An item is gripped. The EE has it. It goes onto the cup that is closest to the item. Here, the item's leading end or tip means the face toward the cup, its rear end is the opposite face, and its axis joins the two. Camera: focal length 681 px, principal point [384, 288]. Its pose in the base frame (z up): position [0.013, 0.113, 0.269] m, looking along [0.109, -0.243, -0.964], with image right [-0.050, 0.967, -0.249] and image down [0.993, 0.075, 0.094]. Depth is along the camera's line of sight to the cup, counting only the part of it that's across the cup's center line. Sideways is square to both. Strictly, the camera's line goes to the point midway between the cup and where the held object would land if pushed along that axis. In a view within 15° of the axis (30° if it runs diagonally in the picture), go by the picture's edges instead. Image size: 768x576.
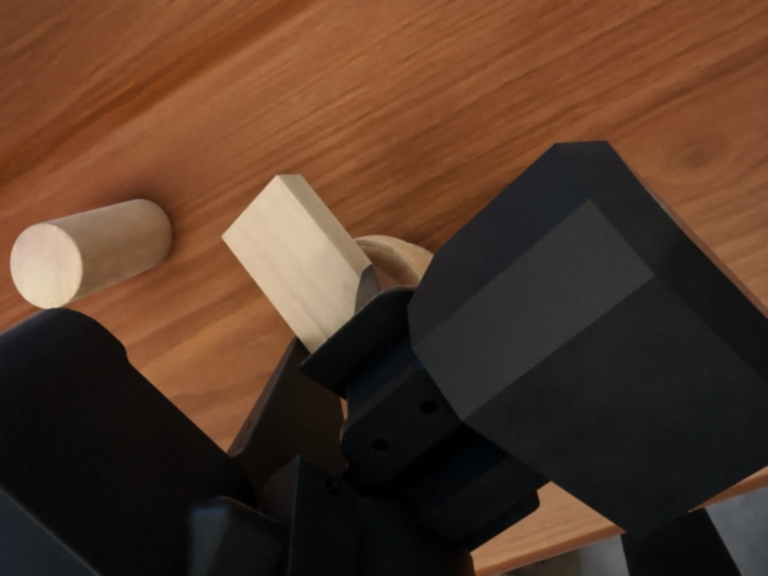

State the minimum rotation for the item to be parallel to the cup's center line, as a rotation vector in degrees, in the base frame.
[-9, -4, 0]
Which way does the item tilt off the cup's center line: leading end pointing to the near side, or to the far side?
Near side
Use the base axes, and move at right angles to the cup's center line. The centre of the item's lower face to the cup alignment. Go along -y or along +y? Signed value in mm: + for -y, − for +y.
0
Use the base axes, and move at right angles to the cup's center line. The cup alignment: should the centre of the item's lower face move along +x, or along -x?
+x
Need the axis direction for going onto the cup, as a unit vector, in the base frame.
[0.00, 0.00, -1.00]
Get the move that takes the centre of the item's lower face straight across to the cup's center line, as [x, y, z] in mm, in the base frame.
[0.7, 0.0, 0.0]
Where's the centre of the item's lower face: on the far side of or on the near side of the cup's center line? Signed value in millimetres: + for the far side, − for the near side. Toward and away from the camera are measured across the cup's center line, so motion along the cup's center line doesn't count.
0
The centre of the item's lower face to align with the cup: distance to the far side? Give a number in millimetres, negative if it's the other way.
0
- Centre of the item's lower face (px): [357, 310]
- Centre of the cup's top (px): [362, 310]
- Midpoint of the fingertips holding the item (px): [343, 314]
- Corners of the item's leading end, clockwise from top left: [301, 173], [481, 397], [413, 448], [246, 233]
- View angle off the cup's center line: 18°
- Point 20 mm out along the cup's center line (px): [344, 318]
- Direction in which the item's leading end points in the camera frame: [0.40, -0.15, 0.90]
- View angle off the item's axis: 28°
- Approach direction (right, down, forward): [0.25, -0.09, 0.96]
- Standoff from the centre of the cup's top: 6 mm
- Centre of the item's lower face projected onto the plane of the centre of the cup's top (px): [362, 308]
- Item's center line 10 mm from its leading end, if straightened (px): [347, 314]
